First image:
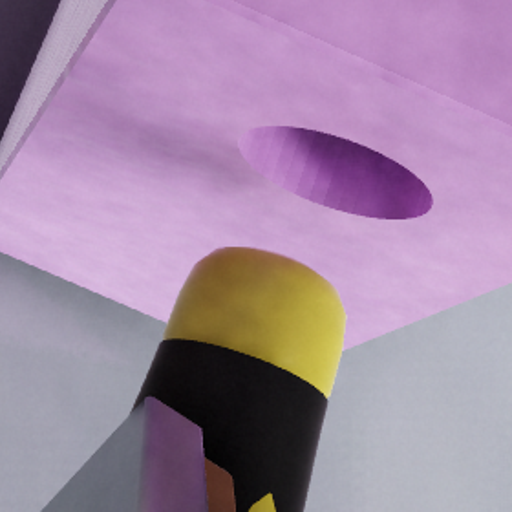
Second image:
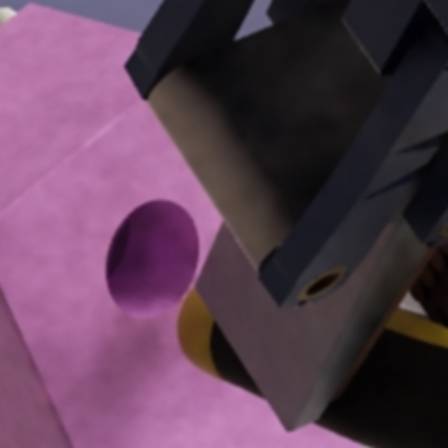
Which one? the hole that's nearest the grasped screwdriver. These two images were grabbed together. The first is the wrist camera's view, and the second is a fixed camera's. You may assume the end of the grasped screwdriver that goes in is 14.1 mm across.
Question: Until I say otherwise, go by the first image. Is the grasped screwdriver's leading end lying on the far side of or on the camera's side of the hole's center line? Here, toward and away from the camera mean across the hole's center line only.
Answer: Far side
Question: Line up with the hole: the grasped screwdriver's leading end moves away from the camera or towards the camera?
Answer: Towards
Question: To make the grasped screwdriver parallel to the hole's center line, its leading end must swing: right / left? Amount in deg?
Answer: Right, 0.6°
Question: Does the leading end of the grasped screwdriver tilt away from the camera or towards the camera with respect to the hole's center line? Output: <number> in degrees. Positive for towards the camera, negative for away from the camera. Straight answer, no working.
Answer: 0.0
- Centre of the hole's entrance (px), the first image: (334, 174)
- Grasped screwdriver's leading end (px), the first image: (278, 263)
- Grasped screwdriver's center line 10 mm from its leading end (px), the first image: (239, 383)
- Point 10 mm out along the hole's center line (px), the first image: (294, 295)
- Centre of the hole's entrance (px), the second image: (152, 259)
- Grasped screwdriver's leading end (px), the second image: (202, 316)
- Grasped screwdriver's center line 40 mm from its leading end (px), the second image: (424, 392)
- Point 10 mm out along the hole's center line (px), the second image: (204, 276)
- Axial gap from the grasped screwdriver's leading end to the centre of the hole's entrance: 5.9 mm
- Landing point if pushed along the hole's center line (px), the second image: (172, 305)
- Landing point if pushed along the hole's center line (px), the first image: (301, 196)
